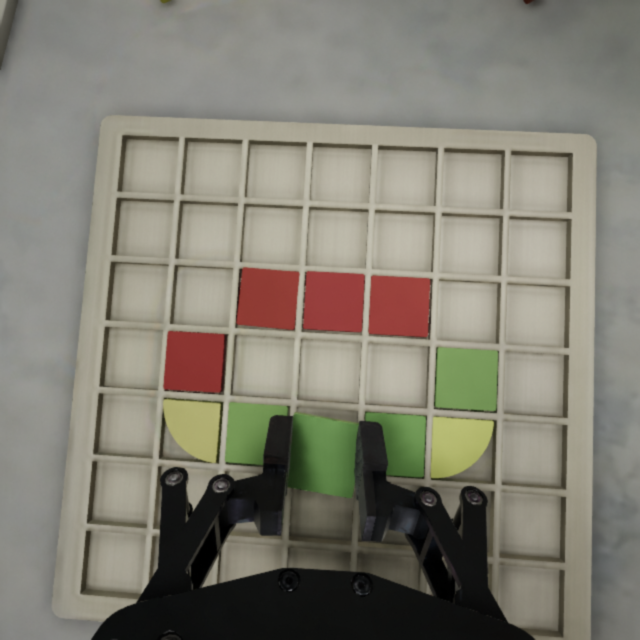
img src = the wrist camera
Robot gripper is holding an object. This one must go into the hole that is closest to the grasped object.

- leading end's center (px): x=322, y=452
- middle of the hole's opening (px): x=325, y=440
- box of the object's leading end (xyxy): [281, 411, 363, 495]
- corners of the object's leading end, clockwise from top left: x=294, y=411, x=363, y=423, x=351, y=495, x=281, y=482
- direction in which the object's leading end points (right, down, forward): [-0.03, 0.07, 1.00]
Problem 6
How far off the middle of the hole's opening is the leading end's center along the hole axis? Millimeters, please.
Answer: Unclear from nearly end-on: probably 21 to 40 mm. A side view would settle it.
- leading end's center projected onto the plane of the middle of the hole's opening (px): x=324, y=436
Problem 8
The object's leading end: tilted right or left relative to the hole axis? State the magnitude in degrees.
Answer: left, 4°
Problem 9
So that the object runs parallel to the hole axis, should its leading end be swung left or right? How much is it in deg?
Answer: right, 4°
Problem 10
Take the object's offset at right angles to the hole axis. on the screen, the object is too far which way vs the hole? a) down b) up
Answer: b
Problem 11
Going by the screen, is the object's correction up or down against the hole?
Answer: The correction is down on the screen.
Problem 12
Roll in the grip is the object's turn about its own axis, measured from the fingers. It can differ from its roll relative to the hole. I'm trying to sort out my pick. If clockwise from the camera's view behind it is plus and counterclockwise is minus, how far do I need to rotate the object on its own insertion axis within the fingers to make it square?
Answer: -6°
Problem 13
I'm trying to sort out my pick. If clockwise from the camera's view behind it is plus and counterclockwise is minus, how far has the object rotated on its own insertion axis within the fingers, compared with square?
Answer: 6°
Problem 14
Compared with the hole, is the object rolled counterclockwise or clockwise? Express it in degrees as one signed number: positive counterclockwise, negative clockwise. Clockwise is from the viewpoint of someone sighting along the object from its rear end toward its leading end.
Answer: -7
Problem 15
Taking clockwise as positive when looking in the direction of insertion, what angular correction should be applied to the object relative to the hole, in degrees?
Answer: -7°
